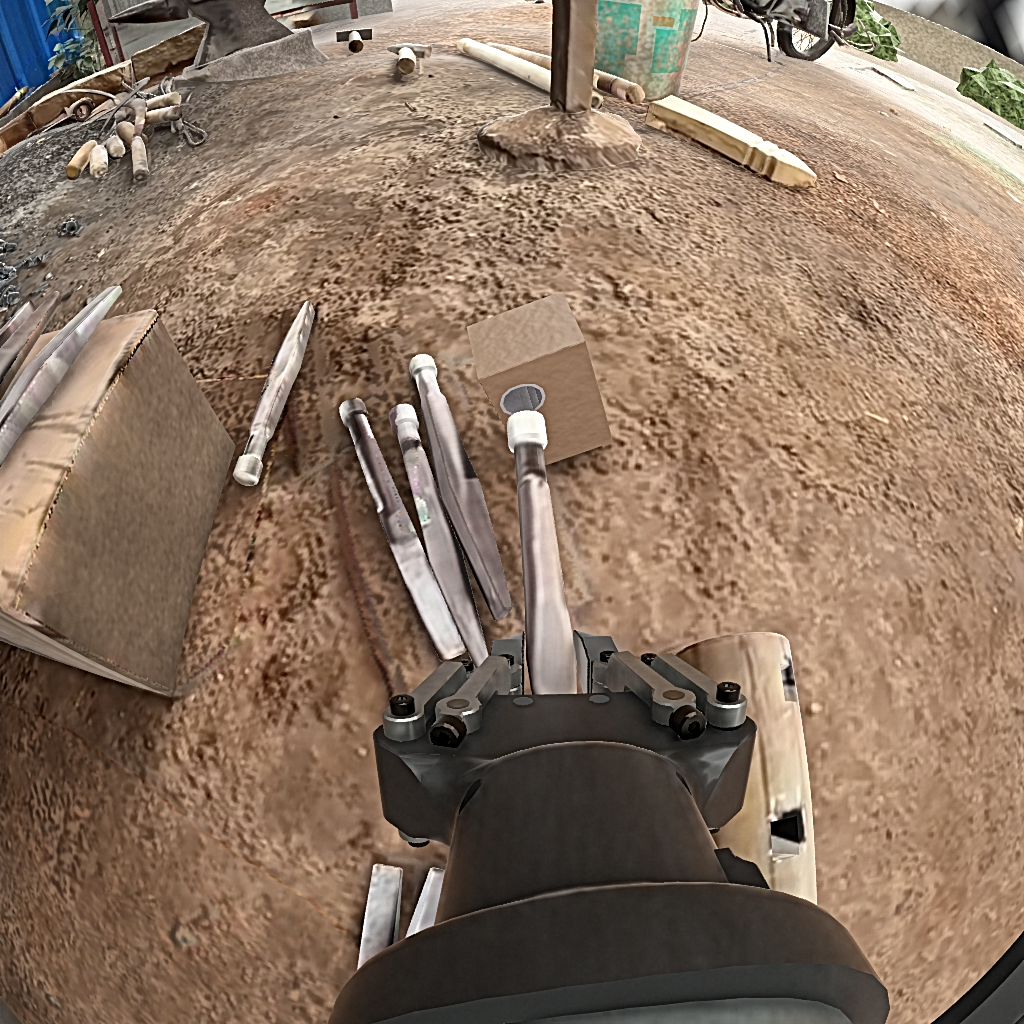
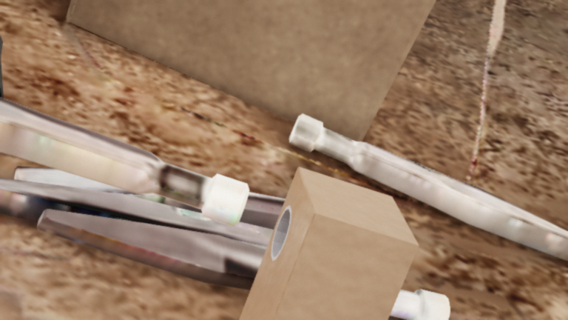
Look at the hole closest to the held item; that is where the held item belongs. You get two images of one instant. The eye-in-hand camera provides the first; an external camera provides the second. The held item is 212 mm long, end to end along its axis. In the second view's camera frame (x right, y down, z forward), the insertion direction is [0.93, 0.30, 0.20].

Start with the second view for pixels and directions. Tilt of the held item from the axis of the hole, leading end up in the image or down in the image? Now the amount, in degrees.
Down, 1°

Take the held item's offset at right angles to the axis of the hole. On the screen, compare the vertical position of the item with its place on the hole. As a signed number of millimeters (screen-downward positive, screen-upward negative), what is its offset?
-6.4 mm

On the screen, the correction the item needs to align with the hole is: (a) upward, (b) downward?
(b) downward

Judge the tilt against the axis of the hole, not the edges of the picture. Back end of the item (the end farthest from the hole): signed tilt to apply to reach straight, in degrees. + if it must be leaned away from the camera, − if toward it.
-8°

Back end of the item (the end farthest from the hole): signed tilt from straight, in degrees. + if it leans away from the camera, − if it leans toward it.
8°
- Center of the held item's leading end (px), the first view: [525, 419]
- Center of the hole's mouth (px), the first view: [522, 400]
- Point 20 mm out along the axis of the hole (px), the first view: [530, 426]
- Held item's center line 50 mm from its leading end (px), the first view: [533, 501]
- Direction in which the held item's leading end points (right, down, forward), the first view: [-0.07, -0.88, 0.48]
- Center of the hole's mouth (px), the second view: [281, 232]
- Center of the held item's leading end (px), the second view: [243, 206]
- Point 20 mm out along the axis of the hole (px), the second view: [239, 220]
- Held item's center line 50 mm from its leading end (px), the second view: [136, 170]
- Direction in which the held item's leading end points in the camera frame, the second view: [0.95, 0.32, 0.07]
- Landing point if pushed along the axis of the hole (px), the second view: [285, 219]
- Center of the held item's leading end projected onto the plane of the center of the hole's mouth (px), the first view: [517, 393]

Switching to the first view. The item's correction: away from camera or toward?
Away from the camera.

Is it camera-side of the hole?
Yes.
